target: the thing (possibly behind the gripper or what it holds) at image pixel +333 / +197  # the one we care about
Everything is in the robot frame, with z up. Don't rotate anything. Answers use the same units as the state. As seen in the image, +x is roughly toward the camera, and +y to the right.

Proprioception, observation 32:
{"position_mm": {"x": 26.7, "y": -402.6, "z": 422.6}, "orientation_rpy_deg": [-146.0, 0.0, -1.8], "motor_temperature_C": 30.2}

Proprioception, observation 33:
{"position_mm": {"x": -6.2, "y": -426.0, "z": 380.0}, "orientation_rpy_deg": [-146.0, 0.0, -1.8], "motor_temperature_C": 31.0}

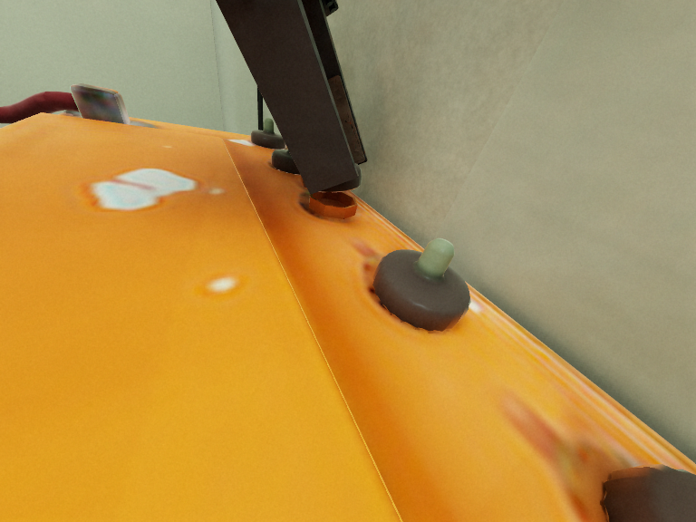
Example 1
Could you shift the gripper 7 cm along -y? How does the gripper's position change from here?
{"x": 0.0, "y": -70.0, "z": 0.0}
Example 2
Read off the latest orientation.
[-146.0, 0.0, -1.8]
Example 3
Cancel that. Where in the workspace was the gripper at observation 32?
{"x": 26.7, "y": -402.6, "z": 422.6}
